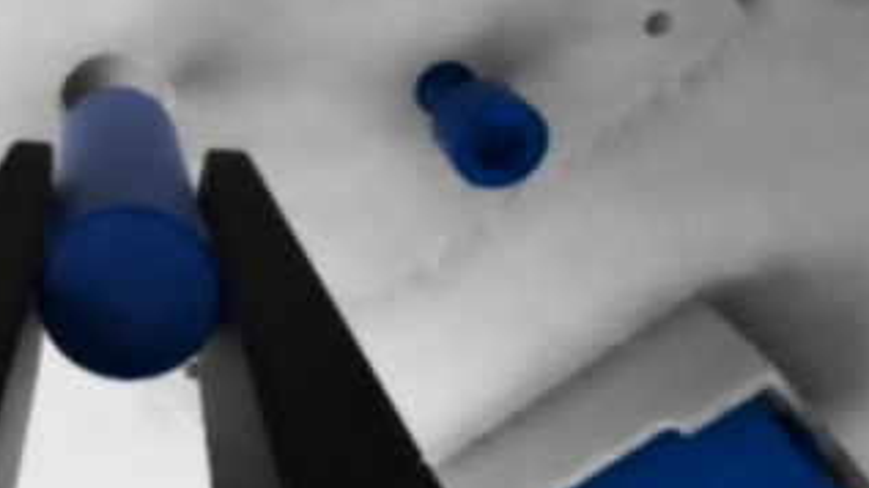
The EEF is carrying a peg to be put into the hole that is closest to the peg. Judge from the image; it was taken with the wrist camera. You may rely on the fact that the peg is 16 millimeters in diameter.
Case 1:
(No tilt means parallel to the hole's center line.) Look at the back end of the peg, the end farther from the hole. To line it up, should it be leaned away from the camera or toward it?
Away
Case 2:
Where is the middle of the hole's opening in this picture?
(116, 105)
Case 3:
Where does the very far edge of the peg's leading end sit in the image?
(123, 198)
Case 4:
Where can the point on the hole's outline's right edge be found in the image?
(173, 100)
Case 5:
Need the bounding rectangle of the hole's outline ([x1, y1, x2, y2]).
[59, 52, 173, 156]
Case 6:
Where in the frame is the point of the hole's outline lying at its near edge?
(111, 52)
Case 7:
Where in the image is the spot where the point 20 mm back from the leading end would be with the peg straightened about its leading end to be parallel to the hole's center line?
(125, 220)
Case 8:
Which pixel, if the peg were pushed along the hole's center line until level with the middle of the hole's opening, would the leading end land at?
(114, 102)
